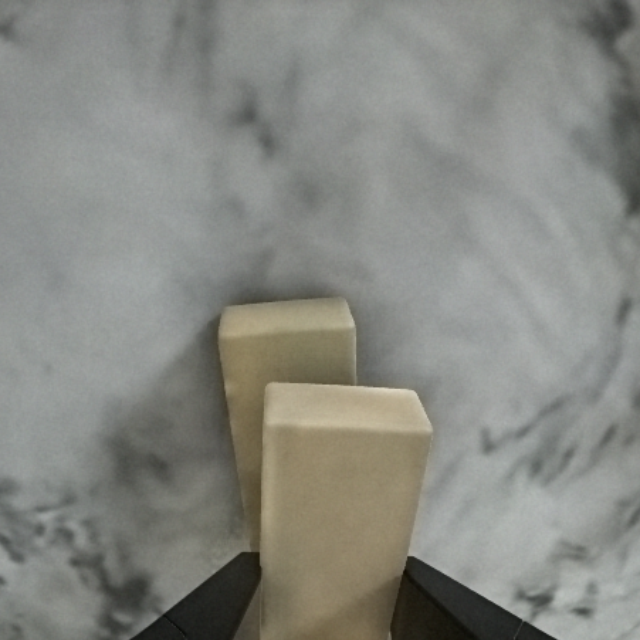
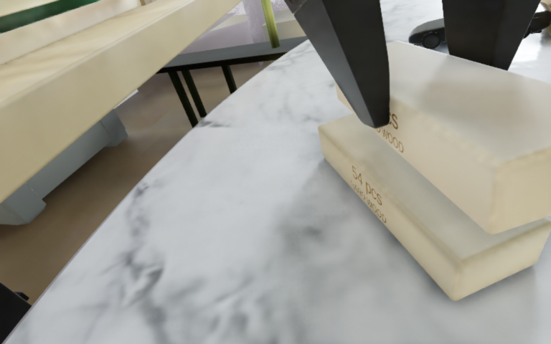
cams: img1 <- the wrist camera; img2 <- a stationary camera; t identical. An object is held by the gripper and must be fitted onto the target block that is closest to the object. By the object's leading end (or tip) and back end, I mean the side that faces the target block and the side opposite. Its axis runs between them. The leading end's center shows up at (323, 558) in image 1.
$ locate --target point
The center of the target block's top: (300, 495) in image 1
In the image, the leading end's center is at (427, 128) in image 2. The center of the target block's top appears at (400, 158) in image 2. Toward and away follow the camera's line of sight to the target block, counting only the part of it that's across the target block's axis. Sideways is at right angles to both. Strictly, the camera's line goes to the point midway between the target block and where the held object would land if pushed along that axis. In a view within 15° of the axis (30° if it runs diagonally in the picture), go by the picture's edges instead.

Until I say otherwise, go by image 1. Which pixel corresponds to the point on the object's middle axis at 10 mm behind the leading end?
(326, 593)
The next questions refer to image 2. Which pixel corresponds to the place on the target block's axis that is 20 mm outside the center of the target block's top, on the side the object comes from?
(400, 99)
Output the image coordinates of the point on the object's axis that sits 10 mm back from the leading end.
(427, 93)
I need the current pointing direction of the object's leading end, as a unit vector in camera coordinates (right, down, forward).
[0.27, 0.80, 0.53]
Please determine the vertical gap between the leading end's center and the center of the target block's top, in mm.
12
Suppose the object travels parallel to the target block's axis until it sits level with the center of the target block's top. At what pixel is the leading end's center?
(425, 164)
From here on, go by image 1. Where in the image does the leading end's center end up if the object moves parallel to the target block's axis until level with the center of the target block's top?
(319, 518)
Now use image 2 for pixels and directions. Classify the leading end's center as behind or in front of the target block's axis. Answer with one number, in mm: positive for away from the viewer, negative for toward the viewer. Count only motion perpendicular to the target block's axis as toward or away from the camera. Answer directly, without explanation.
-3
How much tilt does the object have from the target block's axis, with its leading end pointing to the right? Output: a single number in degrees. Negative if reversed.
3
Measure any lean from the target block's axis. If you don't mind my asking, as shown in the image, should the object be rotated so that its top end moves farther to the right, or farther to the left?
Its top end should move 3° farther to the right.
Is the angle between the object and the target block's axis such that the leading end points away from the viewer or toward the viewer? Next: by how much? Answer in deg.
2° toward
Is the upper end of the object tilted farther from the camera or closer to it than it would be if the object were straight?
farther
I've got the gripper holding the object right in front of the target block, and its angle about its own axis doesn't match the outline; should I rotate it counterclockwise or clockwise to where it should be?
Rotate it 7° counterclockwise.
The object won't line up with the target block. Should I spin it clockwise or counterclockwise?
Spin it 7° counterclockwise.
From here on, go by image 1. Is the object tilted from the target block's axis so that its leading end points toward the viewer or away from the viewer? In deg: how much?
4° away
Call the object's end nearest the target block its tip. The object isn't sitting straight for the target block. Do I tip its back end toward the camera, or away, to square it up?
Away
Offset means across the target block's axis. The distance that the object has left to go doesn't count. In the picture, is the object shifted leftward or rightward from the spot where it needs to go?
It's shifted rightward.
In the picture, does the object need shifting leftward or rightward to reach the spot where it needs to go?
It needs shifting leftward.
